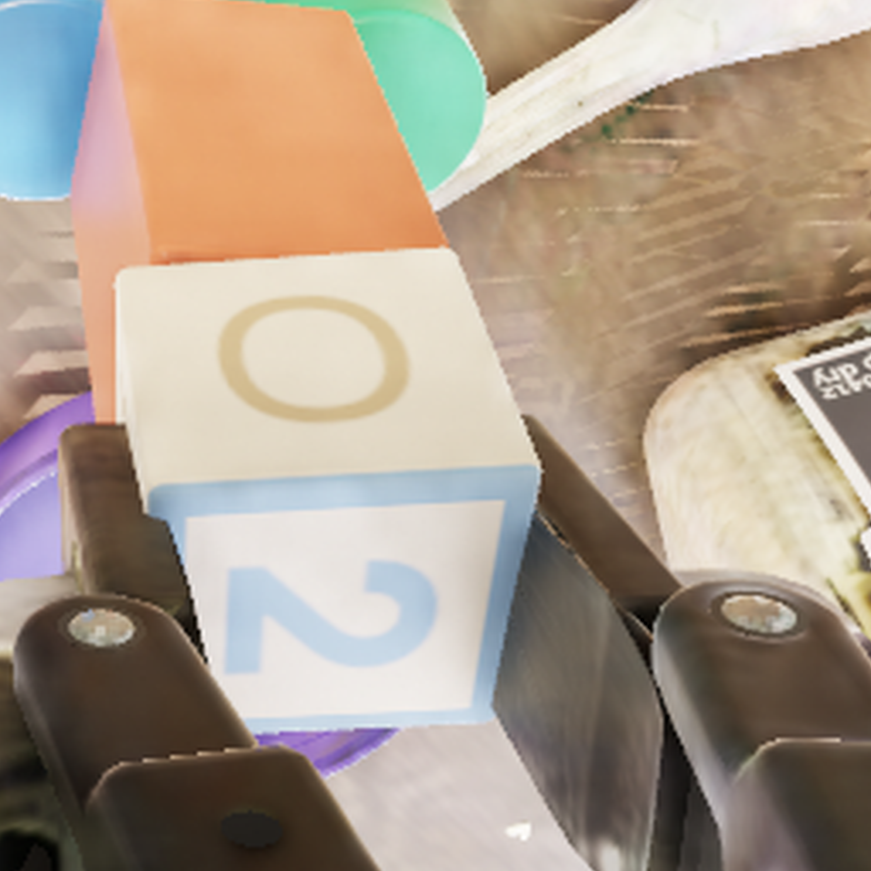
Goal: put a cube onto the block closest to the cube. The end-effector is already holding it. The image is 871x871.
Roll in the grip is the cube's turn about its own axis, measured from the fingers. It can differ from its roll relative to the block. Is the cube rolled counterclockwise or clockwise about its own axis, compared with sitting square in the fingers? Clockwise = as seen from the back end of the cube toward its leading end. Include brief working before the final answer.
Across its leading end, its midline runs from (115, 391) to (438, 372)
Square in the fingers, that would run from (115, 385) to (437, 378)
So it's rolled about 3° counterclockwise
Answer: counterclockwise
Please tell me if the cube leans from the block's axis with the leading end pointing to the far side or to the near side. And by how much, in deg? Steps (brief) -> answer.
Leading end at (275, 381)
30 mm back along its center line: (332, 611)
If it were straight, that would be at (330, 598)
The difference has a component of 14.3 px to the far side
At about 8.83 px/mm, that's 14.3 / 8.83 = 1.6 mm
Its back end leans asin(1.6 / 30) = 3° that way, so its leading end points to the near side
Answer: near side, 3°
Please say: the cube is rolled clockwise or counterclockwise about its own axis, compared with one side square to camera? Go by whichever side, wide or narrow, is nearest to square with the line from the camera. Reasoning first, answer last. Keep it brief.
Across its leading end, its midline runs from (115, 391) to (438, 372)
Square to the camera, that would run from (119, 418) to (438, 344)
So it's rolled about 13° clockwise
Answer: clockwise
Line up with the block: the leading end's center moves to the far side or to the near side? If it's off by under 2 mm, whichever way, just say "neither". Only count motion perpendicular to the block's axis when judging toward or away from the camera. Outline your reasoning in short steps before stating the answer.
Leading end at (275, 381), block at (276, 390)
Gap along the axis ≈ 2.4 mm
Pushed straight on, it lands at (272, 366)
Its miss has a component of 23.9 px to the near side
Scale that way ≈ 8.21 px/mm
Offset = 23.9 / 8.21 = 2.9 mm
Answer: far side
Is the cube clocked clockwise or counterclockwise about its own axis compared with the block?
counterclockwise
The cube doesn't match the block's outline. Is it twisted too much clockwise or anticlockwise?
anticlockwise
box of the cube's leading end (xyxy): [113, 240, 456, 507]
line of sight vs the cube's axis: 41°
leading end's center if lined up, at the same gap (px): (280, 405)
